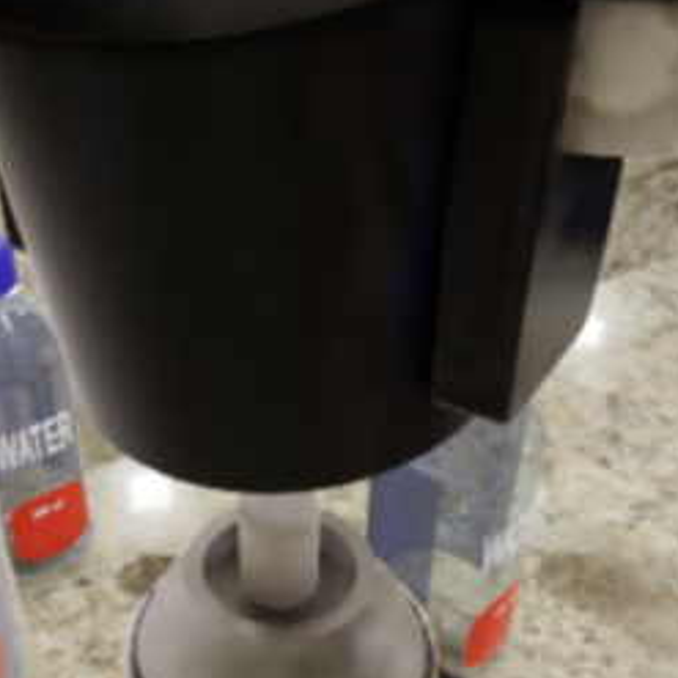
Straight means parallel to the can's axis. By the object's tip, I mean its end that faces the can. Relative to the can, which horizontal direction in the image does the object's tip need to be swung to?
Left
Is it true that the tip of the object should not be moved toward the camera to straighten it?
No
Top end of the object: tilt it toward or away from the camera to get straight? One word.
away
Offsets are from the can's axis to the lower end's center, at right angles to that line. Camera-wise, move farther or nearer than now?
Farther
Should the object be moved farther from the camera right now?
Yes
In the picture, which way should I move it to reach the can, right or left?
left
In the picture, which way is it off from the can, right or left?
right
